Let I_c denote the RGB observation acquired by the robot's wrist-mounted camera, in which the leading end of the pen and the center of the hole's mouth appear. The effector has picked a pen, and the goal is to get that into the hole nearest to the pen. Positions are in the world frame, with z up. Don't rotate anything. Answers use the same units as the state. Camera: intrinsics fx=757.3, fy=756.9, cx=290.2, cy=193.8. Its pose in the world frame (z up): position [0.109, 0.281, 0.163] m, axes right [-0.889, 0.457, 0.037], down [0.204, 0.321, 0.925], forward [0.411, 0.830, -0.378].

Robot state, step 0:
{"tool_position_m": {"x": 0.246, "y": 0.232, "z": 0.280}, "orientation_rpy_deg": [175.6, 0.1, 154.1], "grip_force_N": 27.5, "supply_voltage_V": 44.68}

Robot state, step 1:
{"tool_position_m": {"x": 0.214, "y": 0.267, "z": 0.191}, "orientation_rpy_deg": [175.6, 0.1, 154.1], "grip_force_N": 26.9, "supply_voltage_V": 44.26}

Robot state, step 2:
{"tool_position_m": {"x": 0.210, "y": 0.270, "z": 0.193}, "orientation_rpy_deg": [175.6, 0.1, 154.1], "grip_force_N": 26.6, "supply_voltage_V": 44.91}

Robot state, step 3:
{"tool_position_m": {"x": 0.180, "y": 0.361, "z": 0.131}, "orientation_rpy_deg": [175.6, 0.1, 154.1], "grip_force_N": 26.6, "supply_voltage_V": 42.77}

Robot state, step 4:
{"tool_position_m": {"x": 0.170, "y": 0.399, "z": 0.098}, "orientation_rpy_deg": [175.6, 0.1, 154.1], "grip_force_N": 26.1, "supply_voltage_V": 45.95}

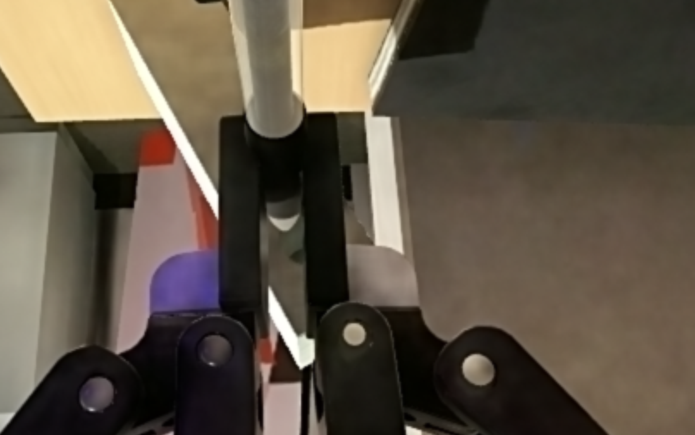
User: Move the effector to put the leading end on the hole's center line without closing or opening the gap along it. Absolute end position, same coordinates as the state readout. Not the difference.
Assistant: {"x": 0.165, "y": 0.402, "z": 0.093}
